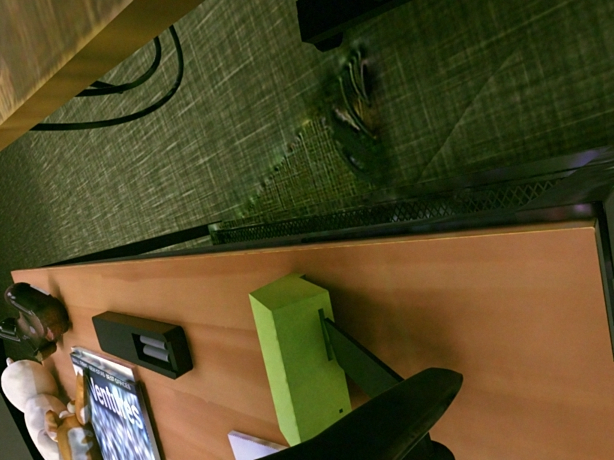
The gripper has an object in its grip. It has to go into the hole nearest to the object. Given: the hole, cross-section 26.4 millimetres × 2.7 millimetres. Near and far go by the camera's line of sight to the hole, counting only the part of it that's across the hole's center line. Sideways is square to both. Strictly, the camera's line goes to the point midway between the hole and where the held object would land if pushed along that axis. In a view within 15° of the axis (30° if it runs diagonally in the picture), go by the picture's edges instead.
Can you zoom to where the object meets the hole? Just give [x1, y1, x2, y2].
[280, 280, 420, 420]
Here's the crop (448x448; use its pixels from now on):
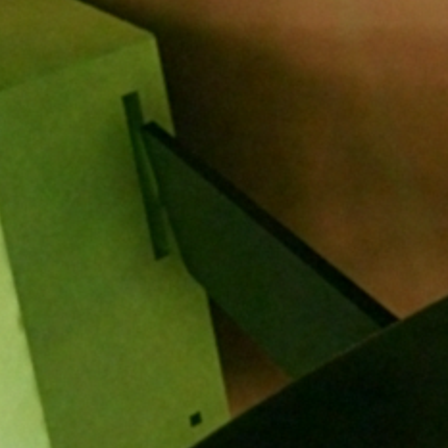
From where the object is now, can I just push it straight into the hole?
Not yet. Tilt the object's back end 4 degrees up in the image, pivoting on its leading end. Turn it 8 degrees clockwise, as seen from its back end. Shift the object 3.3 mm towards the camera. Then guide it straight in.
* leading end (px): (167, 194)
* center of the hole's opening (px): (146, 176)
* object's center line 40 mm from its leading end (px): (311, 327)
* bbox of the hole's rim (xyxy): [121, 90, 170, 261]
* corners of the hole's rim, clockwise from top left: (121, 96), (137, 90), (170, 254), (155, 261)
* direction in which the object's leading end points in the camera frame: [-0.36, -0.11, 0.93]
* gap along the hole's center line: 2.2 mm
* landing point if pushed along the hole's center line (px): (160, 190)
